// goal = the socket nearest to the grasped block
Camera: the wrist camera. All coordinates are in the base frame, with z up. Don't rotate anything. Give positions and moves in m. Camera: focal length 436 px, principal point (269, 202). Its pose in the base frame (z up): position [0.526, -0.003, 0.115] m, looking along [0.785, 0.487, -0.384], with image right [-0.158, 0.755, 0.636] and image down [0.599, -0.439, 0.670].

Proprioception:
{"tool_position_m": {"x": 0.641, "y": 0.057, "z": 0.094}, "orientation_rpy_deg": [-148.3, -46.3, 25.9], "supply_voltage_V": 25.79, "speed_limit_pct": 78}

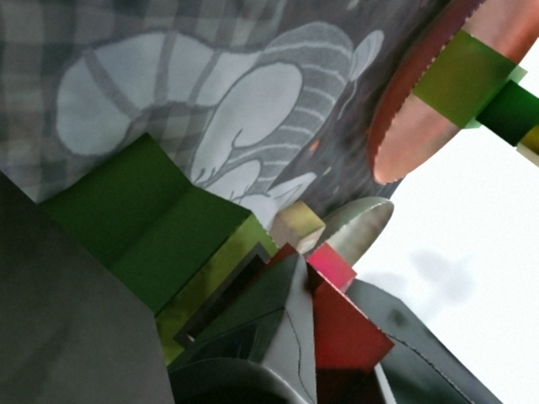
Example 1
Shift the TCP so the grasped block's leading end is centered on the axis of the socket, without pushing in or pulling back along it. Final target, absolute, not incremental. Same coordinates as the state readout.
{"x": 0.645, "y": 0.047, "z": 0.097}
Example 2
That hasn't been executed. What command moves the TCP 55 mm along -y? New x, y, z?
{"x": 0.641, "y": 0.002, "z": 0.094}
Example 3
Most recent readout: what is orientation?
[-148.3, -46.3, 25.9]
